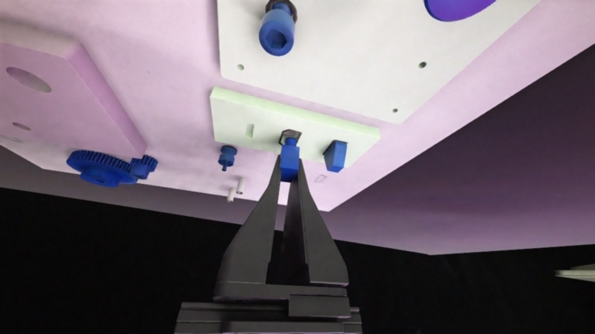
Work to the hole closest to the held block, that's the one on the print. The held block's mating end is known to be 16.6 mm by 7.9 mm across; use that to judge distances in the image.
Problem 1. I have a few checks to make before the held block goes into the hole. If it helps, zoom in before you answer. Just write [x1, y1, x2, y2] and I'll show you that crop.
[240, 100, 340, 200]
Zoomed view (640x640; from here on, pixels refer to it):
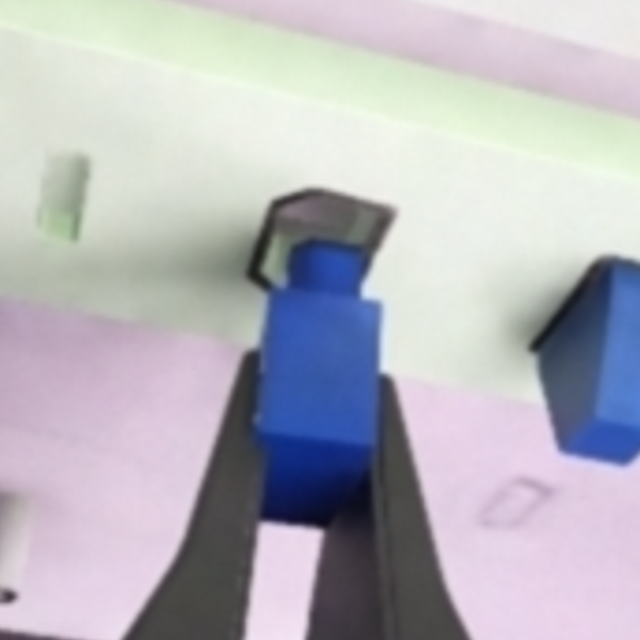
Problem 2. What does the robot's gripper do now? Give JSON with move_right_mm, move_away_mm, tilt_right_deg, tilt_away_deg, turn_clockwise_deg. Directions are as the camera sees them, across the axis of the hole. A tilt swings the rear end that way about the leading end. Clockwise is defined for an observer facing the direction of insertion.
{"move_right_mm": -0.6, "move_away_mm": -0.3, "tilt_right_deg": -1, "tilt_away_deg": 1, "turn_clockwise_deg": 6}
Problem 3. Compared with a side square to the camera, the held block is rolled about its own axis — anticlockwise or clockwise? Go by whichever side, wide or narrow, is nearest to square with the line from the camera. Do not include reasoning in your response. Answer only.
Clockwise
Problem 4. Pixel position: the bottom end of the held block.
x=317, y=282
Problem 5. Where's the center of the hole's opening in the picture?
x=315, y=251
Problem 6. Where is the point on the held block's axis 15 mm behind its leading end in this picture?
x=308, y=393
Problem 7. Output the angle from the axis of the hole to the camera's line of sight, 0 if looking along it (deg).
54
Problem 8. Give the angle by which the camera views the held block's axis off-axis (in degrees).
55
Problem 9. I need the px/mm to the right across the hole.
8.6
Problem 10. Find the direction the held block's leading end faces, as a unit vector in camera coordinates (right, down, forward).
[0.04, -0.87, 0.49]
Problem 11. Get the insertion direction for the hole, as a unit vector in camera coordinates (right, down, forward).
[0.07, -0.88, 0.47]
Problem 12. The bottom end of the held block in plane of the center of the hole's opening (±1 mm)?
No
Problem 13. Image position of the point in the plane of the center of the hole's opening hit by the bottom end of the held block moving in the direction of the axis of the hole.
x=320, y=253
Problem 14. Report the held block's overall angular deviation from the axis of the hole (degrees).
2
